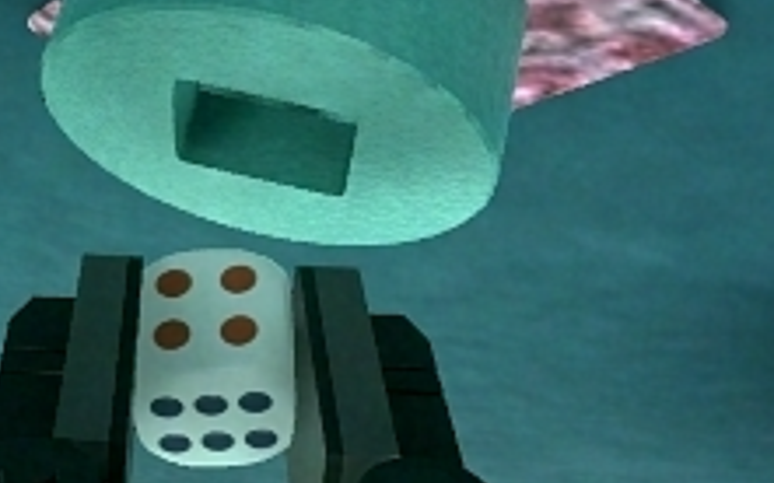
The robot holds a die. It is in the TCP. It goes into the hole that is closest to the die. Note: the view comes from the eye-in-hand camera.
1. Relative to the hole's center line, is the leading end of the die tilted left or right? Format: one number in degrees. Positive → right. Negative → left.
-9.7

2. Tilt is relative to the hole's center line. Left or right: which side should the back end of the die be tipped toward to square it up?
Left

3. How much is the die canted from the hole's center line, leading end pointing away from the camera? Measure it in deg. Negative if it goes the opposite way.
19.9

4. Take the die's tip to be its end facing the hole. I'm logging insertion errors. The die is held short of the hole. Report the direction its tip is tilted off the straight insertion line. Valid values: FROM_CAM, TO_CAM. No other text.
FROM_CAM

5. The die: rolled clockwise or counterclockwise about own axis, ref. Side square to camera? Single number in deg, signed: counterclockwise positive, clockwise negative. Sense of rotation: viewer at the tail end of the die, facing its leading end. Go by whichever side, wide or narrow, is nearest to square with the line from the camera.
8.0

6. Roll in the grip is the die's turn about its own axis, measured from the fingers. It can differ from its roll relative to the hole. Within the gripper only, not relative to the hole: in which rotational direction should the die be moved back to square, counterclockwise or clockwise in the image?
Clockwise

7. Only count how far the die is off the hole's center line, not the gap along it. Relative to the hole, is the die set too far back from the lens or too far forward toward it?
Too far forward toward the lens, 2 mm.

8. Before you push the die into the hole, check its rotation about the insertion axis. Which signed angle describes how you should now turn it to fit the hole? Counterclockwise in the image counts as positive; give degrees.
-9.4°

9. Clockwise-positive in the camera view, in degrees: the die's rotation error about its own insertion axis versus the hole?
-9.4°

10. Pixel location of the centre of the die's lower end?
(217, 295)

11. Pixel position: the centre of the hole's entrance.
(261, 140)

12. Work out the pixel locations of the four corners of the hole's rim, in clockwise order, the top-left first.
(171, 76), (359, 117), (344, 199), (174, 160)

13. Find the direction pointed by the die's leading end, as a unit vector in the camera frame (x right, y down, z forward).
[0.06, -0.68, 0.73]

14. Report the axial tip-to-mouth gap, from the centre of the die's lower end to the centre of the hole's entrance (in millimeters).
22 mm

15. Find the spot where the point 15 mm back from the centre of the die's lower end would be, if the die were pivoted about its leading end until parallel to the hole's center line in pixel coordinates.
(184, 418)

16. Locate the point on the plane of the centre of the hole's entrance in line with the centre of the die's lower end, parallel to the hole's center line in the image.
(261, 131)
